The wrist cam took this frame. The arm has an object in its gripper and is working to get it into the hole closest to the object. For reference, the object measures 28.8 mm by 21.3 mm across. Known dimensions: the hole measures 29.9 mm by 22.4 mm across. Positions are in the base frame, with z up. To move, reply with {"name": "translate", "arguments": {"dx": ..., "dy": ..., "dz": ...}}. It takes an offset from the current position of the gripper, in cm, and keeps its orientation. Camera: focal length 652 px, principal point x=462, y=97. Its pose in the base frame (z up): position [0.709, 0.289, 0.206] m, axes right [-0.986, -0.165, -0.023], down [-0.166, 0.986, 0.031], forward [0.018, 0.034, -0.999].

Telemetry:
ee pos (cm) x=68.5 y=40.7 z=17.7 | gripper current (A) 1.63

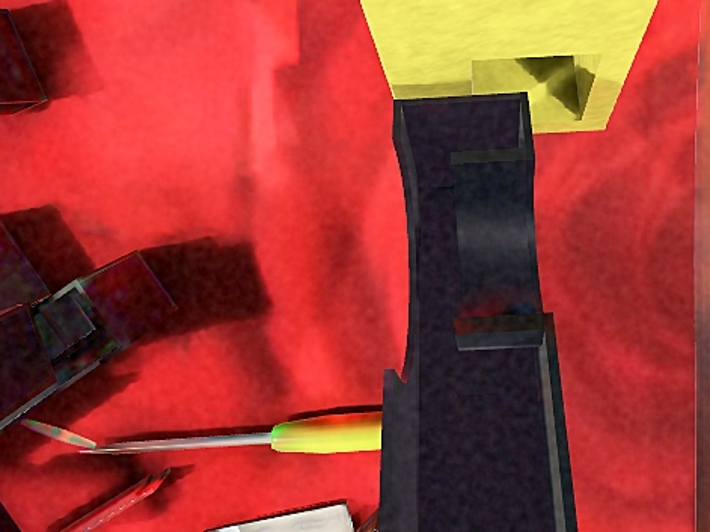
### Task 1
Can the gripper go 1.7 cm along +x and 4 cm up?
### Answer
{"name": "translate", "arguments": {"dx": 1.7, "dy": 0.0, "dz": 4.0}}
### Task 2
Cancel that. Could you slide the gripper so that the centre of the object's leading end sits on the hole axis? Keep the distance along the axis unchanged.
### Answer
{"name": "translate", "arguments": {"dx": -1.3, "dy": -0.1, "dz": -0.5}}
